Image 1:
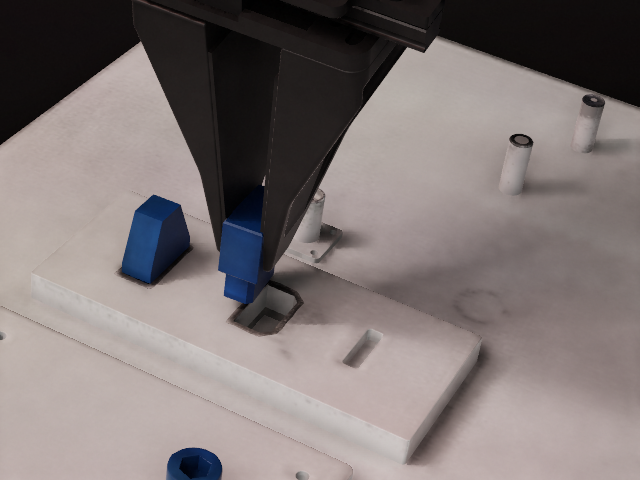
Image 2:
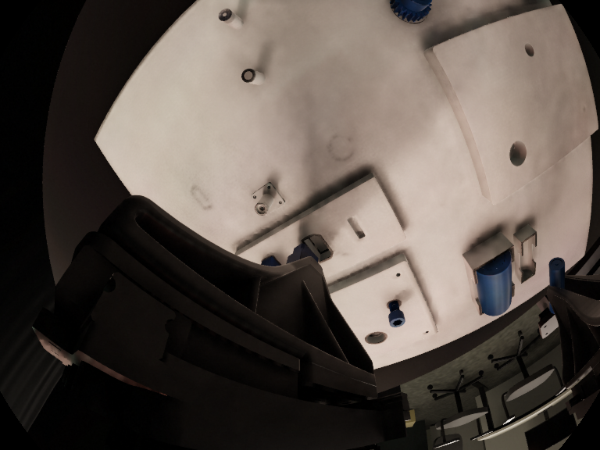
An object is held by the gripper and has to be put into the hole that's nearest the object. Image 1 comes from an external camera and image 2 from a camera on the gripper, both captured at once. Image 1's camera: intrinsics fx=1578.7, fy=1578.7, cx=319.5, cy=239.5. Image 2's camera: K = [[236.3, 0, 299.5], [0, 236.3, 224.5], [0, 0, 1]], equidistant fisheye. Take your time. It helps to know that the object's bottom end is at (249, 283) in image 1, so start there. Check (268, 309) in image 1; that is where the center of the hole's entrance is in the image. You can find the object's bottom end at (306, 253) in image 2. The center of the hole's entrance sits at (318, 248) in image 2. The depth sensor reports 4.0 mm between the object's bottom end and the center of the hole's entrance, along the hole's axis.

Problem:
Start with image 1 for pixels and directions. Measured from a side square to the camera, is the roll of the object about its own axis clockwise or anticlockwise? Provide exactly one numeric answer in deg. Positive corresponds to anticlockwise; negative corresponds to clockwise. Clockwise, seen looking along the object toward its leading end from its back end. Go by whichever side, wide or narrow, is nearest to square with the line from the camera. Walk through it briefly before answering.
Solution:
Across its leading end, its midline runs from (236, 278) to (263, 288)
Square to the camera, that would run from (235, 281) to (264, 285)
So it's rolled about 20° clockwise
Answer: -20

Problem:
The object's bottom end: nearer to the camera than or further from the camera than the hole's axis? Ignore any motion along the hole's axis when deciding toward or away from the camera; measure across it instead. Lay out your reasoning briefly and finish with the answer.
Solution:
Image 1: leading end at (249, 283), hole at (268, 309)
Image 2: leading end at (306, 253), hole at (318, 248)
Let g be the gap along the axis, d the offset away from image 1's camera, and s the offset to the right in image 1
s ≈ -5.9 mm
In image 1 it looks 6.3 mm out along the axis: 0.77 g + 0.64 d + 0.01 s = 6.3
In image 2 it looks -7.3 mm across the axis (right is positive): -0.88 d + 0.48 s = -7.3
Solving: g = 4.0 mm, d = 5.1 mm
Answer: further

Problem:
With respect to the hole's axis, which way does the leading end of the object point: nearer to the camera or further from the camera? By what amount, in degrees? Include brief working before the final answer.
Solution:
If it were straight, the object would be seen about 51° from end-on
It's seen about 51° from end-on
Its back end leans 51 - 51 = 0°
Answer: 0 degrees

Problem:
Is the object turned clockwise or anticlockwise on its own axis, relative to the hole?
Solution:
anticlockwise
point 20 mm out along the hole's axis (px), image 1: (275, 251)
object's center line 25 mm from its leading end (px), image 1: (258, 211)
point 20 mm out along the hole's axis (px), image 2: (316, 266)
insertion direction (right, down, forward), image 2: [0.12, -0.48, 0.87]
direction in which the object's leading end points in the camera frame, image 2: [0.11, -0.48, 0.87]
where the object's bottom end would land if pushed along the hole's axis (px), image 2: (307, 250)
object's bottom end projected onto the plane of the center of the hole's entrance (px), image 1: (248, 294)
